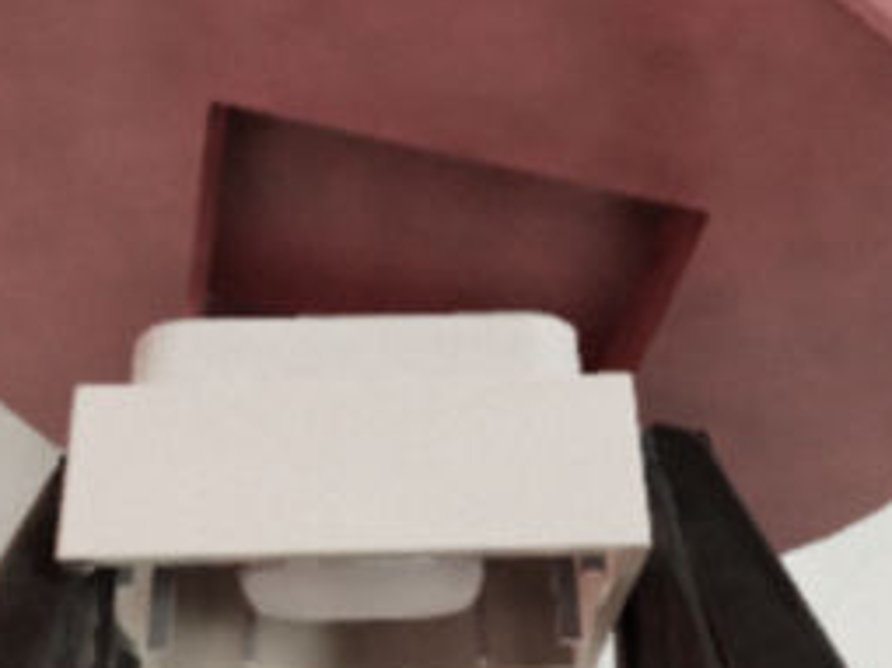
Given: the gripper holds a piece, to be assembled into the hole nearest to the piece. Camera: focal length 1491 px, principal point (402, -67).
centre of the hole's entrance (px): (417, 306)
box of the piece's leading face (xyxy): [128, 308, 580, 466]
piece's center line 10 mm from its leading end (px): (361, 551)
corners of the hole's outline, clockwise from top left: (209, 100), (711, 213), (588, 474), (178, 381)
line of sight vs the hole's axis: 54 deg
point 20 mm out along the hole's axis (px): (370, 577)
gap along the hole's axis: 7.7 mm
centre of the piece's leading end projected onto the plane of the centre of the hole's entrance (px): (379, 301)
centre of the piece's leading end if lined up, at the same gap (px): (401, 400)

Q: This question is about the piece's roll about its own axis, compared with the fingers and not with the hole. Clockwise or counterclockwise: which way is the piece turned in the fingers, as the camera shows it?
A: counterclockwise

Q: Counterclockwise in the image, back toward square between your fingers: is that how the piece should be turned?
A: No

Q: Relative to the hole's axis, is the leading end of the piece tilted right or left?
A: left

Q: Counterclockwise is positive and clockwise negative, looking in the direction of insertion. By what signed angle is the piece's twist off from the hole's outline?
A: +9°

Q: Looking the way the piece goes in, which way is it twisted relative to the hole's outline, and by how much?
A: Counterclockwise, 9°

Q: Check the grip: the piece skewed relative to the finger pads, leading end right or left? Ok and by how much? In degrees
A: 0 deg

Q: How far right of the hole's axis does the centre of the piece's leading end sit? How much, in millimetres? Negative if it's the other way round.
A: -2.7

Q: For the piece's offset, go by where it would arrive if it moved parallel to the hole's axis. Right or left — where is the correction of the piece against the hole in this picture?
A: Right

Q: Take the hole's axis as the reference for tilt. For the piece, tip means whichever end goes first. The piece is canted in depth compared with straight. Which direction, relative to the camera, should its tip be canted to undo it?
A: Away from the camera
